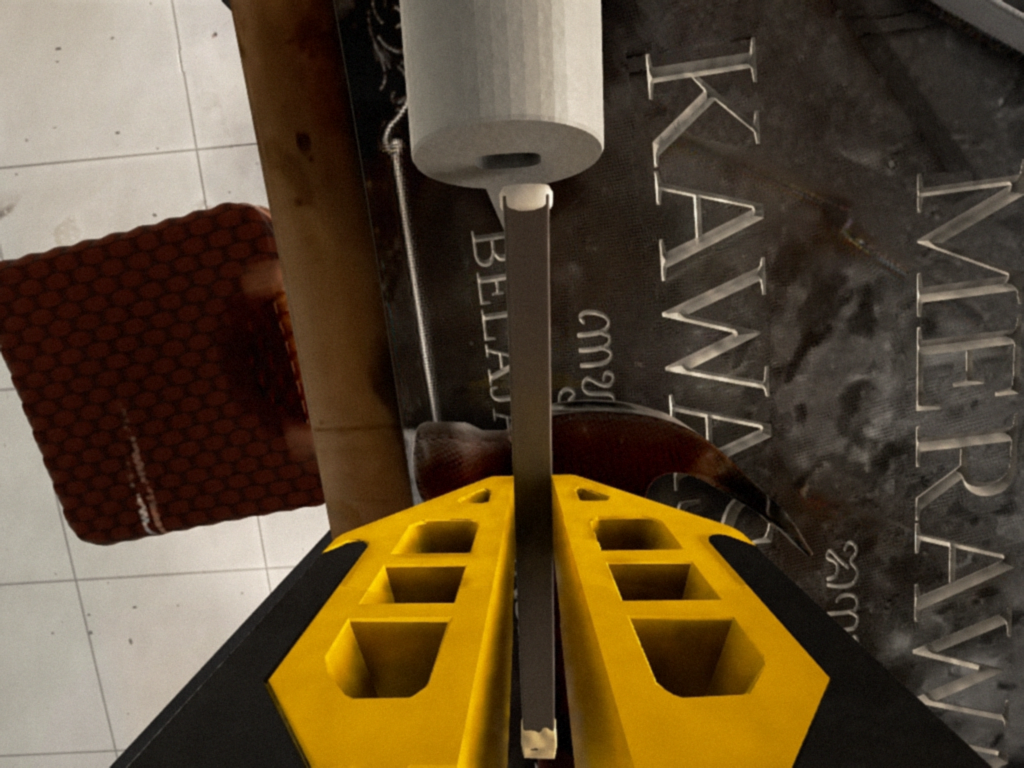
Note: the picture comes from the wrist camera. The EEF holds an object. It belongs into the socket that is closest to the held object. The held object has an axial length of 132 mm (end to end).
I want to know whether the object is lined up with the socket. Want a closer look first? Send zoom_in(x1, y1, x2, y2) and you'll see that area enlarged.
zoom_in(350, 90, 650, 390)
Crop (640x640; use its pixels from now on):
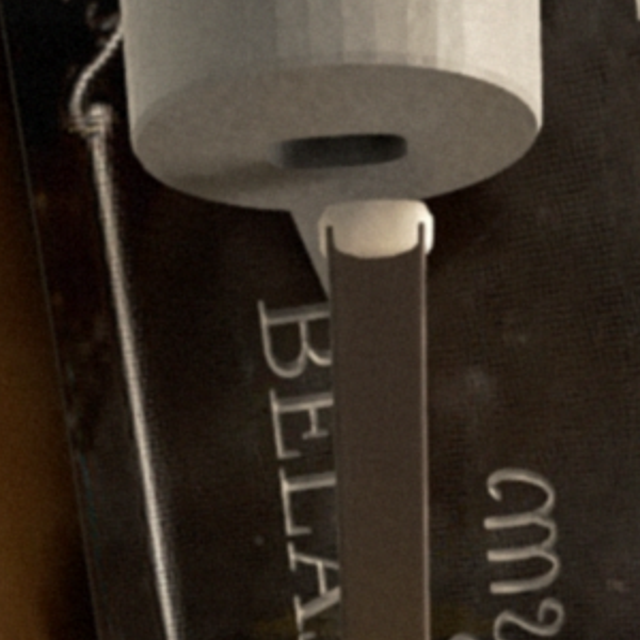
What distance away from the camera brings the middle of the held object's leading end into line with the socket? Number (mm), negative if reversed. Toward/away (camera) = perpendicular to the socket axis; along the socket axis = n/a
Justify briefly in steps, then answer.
Leading end at (374, 203), socket at (337, 152)
Gap along the axis ≈ 3.6 mm
Pushed straight in, it lands at (372, 156)
Its miss has a component of 6.9 px farther from the camera
Scale that way ≈ 4.29 px/mm
Offset = 6.9 / 4.29 = 1.6 mm
Answer: -1.6
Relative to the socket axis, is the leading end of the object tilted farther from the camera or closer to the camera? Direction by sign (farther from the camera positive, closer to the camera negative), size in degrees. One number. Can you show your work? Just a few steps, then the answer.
If it were straight, the object would be seen about 74° from end-on
It's seen about 80° from end-on
Its back end leans 80 - 74 = 6° farther from the camera, so its leading end points closer to the camera
Answer: -6
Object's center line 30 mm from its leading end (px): (383, 560)
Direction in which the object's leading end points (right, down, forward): [-0.03, -0.97, -0.24]
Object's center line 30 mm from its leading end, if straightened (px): (390, 564)
